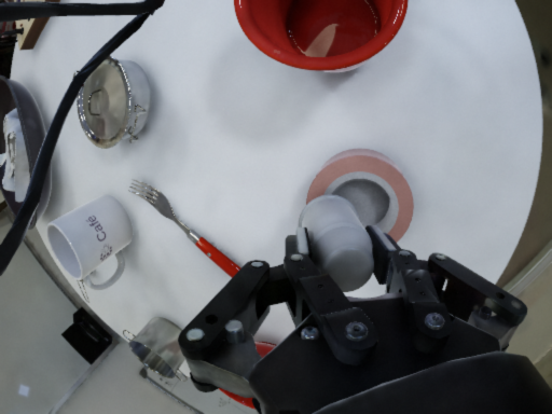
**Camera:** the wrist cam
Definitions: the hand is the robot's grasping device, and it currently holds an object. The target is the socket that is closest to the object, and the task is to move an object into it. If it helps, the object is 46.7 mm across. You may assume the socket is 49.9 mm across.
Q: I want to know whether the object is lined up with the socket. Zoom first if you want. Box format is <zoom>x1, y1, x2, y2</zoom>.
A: <zoom>220, 110, 430, 320</zoom>
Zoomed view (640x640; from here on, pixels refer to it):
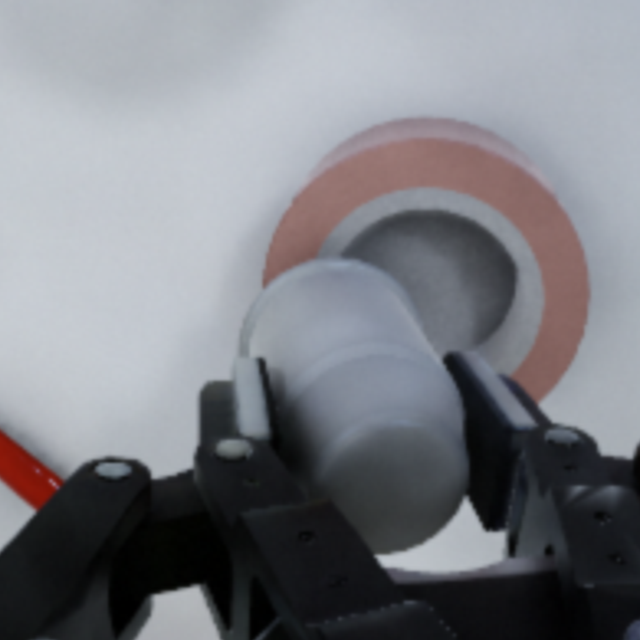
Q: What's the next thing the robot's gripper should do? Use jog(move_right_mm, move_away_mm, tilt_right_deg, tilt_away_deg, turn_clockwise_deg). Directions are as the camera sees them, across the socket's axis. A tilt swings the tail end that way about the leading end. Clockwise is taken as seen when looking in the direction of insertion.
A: jog(22.0, -11.5, -15, 8, 0)
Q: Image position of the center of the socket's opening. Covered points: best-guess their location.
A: [425, 304]
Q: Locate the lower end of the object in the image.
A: [330, 346]
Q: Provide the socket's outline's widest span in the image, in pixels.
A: 195 px
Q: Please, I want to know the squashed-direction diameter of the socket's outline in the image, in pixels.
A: 181 px
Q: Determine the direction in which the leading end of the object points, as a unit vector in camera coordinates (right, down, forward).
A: [0.03, -0.29, 0.96]
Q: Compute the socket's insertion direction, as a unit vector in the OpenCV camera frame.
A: [0.30, -0.39, 0.87]
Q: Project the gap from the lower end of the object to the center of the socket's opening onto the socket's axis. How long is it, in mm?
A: 8.8 mm
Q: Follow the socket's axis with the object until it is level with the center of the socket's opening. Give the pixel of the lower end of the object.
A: [334, 331]
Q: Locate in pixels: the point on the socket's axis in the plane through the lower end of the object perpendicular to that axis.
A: [425, 318]
